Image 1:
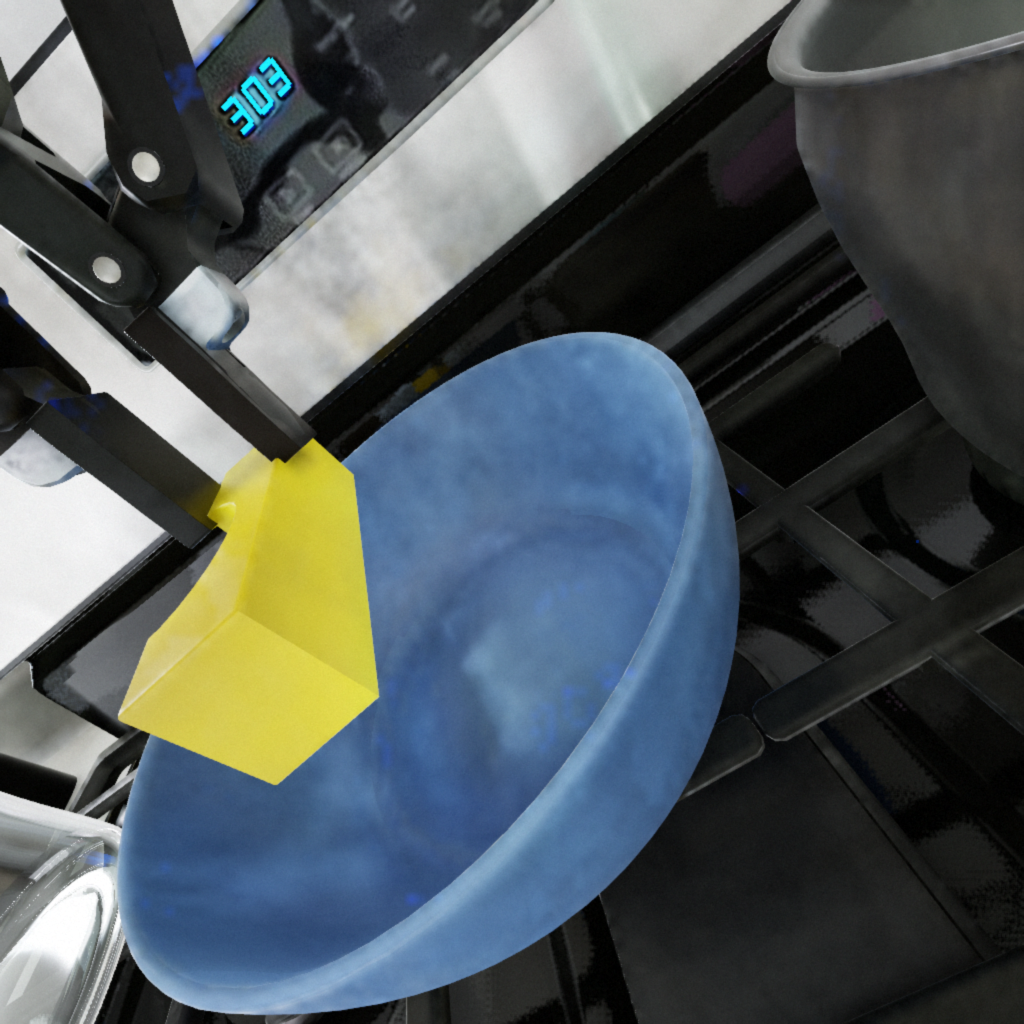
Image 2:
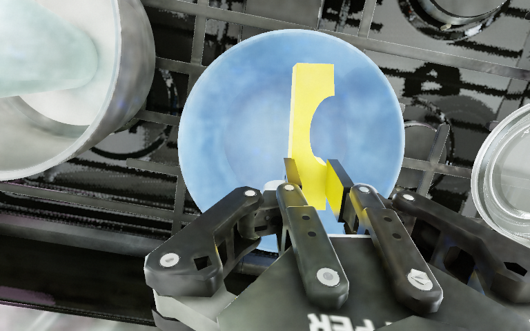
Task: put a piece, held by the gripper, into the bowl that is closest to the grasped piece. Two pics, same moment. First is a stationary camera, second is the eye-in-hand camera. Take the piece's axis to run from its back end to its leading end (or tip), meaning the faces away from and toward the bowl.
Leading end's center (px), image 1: (325, 583)
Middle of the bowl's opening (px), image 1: (378, 551)
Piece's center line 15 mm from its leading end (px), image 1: (269, 544)
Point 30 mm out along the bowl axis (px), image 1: (283, 473)
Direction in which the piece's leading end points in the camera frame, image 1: [0.58, 0.62, 0.53]
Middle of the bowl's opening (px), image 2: (290, 152)
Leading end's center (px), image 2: (305, 135)
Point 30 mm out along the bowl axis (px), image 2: (295, 160)
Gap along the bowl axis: 9.1 mm
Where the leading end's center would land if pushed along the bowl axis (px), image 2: (304, 134)
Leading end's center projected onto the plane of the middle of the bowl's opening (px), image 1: (354, 604)
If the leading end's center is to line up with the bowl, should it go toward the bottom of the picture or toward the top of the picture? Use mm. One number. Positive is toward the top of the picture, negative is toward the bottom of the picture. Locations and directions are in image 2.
-13.3
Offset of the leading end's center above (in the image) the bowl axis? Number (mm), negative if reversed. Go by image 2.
+13.3
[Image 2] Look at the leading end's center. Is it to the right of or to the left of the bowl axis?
Right
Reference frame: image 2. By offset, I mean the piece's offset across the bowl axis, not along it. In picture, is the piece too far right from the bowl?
Yes
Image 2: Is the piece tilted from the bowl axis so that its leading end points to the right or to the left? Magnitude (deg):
0 degrees
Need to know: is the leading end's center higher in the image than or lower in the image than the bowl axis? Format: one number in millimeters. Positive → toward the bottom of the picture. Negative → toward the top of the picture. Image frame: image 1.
+13.3
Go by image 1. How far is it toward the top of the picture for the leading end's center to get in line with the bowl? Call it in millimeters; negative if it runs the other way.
+13.3
